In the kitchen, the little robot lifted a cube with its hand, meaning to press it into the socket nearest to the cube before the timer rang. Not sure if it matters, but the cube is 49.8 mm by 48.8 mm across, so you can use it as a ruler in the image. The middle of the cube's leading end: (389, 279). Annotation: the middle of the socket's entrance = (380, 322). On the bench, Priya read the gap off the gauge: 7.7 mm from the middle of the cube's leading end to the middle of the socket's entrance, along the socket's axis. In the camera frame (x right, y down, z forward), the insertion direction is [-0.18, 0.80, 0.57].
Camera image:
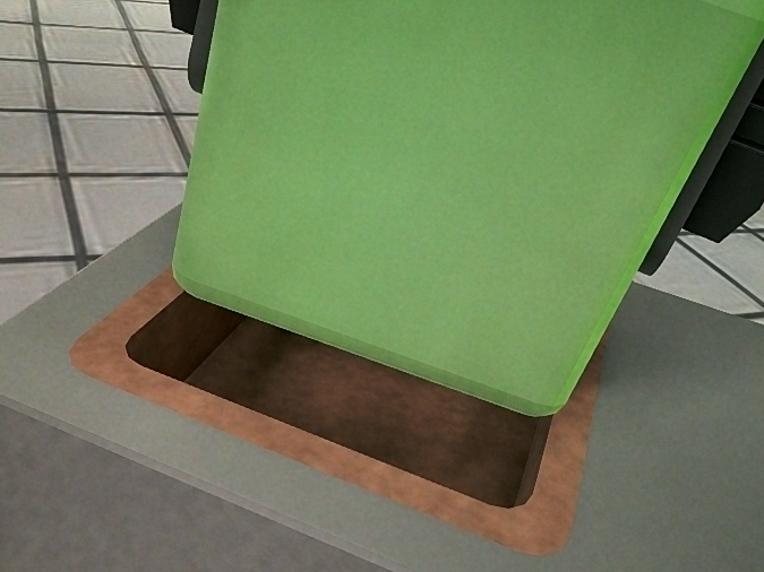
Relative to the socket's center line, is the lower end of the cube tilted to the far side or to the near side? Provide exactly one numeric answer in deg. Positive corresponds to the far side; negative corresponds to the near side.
-4
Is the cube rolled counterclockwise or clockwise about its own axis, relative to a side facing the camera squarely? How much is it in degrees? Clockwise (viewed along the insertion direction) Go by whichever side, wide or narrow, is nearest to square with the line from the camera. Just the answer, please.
1 degree clockwise
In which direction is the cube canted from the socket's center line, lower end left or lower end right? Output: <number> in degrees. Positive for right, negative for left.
-6
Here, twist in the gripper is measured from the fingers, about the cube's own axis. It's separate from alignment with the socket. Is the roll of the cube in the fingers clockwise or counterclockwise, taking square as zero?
Counterclockwise
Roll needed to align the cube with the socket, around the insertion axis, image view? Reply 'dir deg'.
cw 9
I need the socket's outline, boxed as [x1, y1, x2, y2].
[110, 200, 582, 519]
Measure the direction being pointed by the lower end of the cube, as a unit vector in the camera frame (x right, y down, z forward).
[-0.28, 0.81, 0.51]
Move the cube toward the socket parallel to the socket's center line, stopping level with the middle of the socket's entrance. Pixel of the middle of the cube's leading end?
(379, 321)
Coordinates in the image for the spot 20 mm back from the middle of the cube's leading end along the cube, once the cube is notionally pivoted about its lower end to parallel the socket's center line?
(418, 149)
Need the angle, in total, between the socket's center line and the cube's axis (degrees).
7
